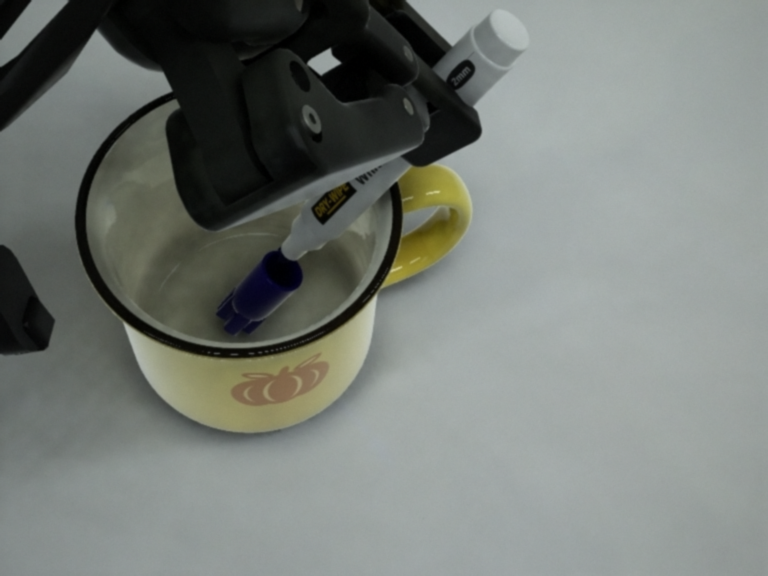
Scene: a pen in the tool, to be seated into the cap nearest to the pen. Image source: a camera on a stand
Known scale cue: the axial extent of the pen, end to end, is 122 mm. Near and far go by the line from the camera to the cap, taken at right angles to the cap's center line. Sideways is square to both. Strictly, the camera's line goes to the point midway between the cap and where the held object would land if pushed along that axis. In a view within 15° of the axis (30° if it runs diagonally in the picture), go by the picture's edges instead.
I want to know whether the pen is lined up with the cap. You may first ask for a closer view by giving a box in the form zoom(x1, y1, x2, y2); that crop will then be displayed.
zoom(200, 220, 300, 320)
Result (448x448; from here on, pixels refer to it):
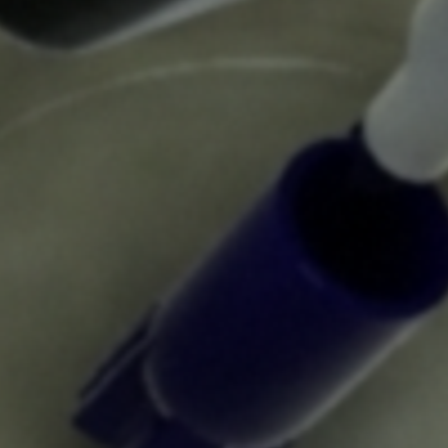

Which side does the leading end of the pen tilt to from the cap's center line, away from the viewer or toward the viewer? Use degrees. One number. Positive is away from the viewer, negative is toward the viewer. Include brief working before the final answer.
If it were straight, the pen would be seen about 42° from end-on
It's seen about 41° from end-on
Its back end leans 42 - 41 = 1° toward the viewer, so its leading end points away from the viewer
Answer: +1

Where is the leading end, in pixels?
x=359, y=186

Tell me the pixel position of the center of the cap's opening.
x=371, y=225

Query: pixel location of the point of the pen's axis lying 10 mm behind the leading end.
x=423, y=122

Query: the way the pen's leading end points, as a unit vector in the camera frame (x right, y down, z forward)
[-0.54, 0.45, 0.71]

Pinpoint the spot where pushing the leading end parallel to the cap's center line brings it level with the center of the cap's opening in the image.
x=339, y=207
